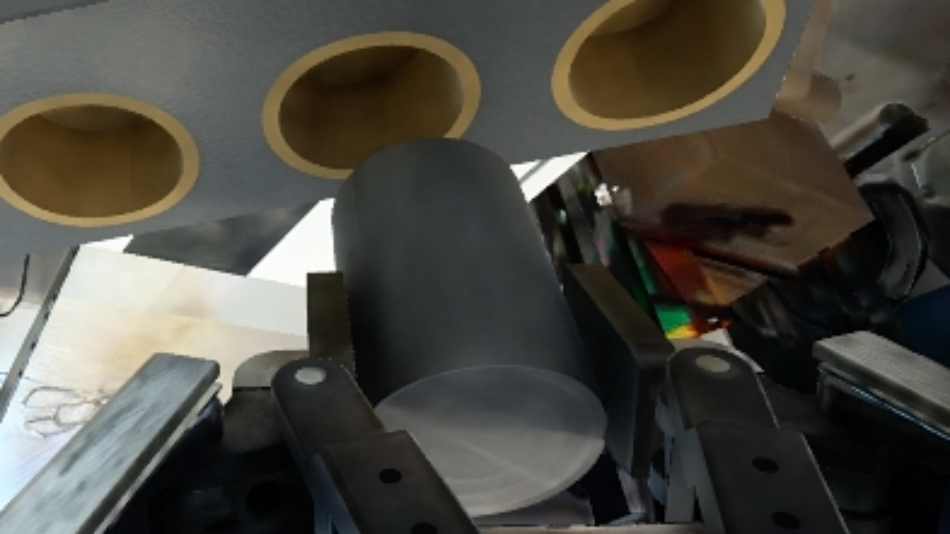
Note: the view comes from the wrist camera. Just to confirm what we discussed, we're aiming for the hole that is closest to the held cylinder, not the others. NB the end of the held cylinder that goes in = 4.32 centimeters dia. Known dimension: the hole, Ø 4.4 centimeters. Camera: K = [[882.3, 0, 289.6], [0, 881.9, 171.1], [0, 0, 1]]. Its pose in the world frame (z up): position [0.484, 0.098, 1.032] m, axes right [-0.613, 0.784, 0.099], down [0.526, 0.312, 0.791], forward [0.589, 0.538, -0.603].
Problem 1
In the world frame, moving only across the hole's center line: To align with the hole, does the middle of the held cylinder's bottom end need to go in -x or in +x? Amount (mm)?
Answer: +x, 1 mm

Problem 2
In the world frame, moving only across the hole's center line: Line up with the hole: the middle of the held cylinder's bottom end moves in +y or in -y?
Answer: -y

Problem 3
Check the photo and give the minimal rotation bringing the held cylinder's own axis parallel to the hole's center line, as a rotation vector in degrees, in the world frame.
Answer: [-13, 9, 0]

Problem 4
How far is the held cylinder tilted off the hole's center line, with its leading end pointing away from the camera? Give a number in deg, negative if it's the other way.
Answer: 16

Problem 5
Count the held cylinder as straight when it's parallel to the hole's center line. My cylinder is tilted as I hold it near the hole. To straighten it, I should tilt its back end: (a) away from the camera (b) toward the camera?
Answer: a

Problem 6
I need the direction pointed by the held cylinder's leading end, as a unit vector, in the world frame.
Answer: [0.16, 0.22, -0.96]

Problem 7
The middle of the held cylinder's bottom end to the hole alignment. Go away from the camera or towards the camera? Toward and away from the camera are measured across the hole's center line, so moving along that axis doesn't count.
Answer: towards

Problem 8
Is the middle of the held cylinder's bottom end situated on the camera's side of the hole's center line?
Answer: no
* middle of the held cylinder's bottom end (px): (426, 212)
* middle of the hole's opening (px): (371, 112)
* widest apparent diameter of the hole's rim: 188 px
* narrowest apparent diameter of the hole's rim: 119 px
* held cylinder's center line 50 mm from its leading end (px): (466, 392)
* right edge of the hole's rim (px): (465, 91)
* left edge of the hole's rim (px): (279, 133)
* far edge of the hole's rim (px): (384, 167)
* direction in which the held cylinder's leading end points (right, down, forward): [-0.02, -0.61, 0.80]
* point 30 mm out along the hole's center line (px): (392, 217)
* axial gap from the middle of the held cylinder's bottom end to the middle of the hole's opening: 26 mm
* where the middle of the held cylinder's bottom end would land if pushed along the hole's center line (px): (405, 126)
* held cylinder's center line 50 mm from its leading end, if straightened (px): (476, 428)
